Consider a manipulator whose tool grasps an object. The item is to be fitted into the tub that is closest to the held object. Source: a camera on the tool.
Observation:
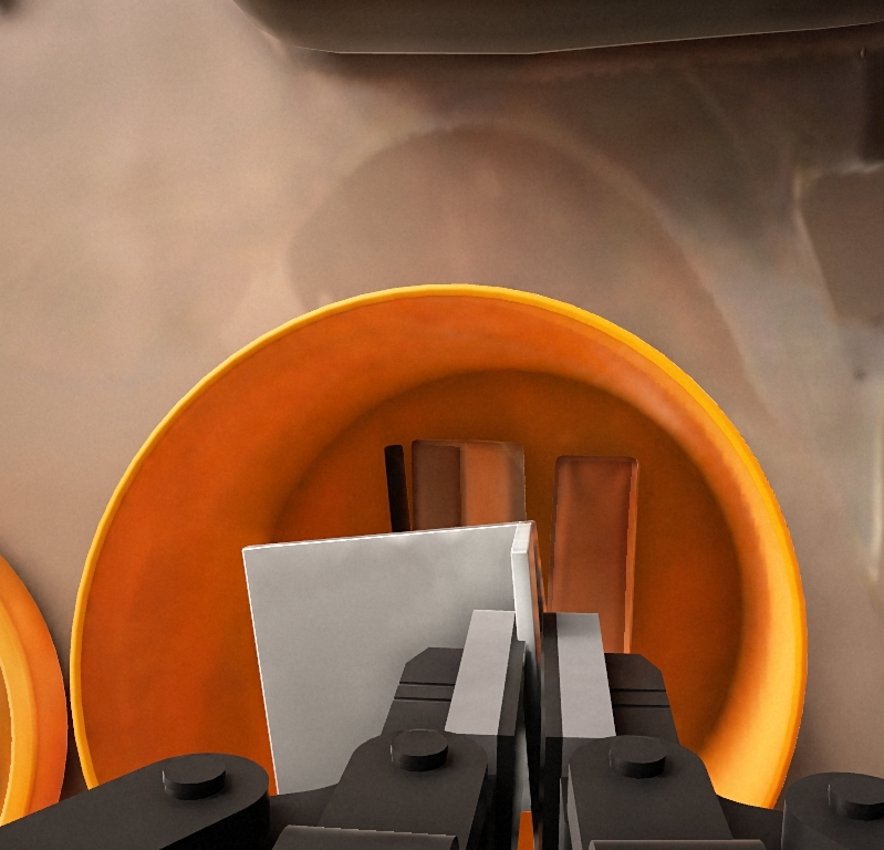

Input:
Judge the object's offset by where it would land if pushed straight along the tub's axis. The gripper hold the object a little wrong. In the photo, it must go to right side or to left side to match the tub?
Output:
Right side
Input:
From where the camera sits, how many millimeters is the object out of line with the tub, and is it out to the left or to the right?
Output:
0.6 mm, to the left
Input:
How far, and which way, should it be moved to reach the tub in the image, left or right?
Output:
0.6 mm right
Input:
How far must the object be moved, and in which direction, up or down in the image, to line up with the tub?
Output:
1.0 mm up
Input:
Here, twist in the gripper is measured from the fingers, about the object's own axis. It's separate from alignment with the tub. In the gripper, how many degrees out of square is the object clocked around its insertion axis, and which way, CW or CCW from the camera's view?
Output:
9° CCW
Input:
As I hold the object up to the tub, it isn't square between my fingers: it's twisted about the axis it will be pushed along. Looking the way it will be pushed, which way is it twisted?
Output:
Counterclockwise
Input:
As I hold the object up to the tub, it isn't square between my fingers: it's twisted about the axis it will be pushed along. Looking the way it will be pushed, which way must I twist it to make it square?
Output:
Clockwise
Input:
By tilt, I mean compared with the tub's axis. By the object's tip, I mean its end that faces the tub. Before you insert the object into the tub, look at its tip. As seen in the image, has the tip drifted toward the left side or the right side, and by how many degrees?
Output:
The left side, 4 degrees
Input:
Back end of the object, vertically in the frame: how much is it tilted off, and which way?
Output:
4°, down
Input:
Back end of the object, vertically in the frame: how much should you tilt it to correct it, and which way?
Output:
4°, up
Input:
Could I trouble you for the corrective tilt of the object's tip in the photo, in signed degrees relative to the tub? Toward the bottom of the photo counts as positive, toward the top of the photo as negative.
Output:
+4°
